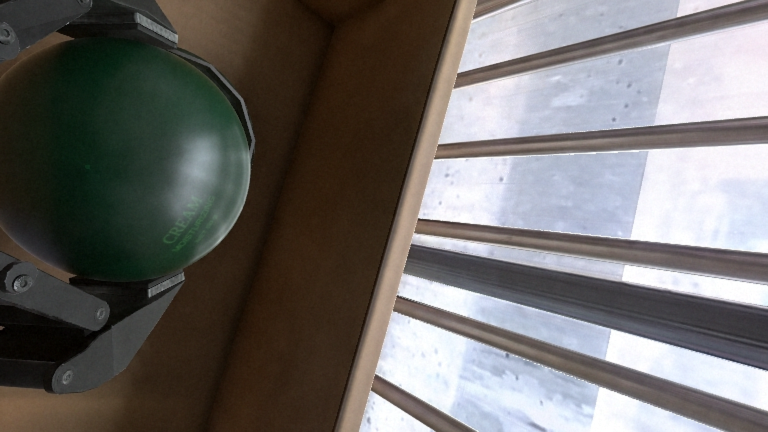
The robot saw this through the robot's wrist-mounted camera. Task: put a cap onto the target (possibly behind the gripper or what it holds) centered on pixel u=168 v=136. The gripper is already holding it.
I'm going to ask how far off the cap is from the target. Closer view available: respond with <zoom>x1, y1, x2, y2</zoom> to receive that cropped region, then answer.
<zoom>0, 0, 400, 400</zoom>
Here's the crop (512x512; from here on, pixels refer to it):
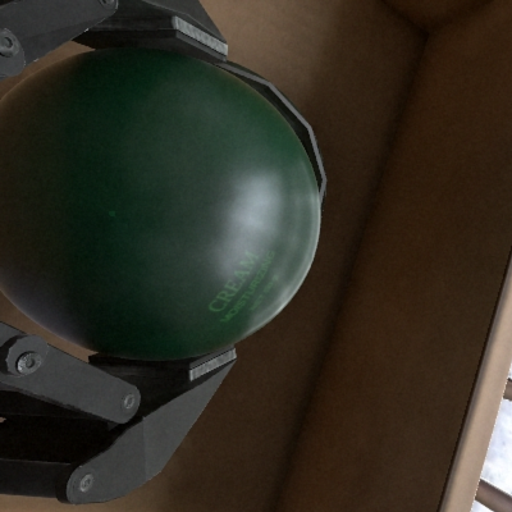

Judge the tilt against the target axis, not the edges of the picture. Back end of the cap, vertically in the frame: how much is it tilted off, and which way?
3°, down

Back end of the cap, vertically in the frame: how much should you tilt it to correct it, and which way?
3°, up

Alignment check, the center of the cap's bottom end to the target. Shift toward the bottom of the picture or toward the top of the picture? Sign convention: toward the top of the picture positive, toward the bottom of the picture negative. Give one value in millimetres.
11.7

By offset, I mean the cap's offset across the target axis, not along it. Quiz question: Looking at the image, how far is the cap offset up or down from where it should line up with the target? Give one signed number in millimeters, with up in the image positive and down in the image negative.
-11.7 mm
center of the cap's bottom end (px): [163, 209]
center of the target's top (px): [215, 175]
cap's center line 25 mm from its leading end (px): [121, 212]
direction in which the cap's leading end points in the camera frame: [-0.23, -0.14, 0.96]

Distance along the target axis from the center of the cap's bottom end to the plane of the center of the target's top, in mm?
Unclear from nearly end-on: probably 18 to 38 mm. A look from the side would settle it.
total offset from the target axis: 21.3 mm
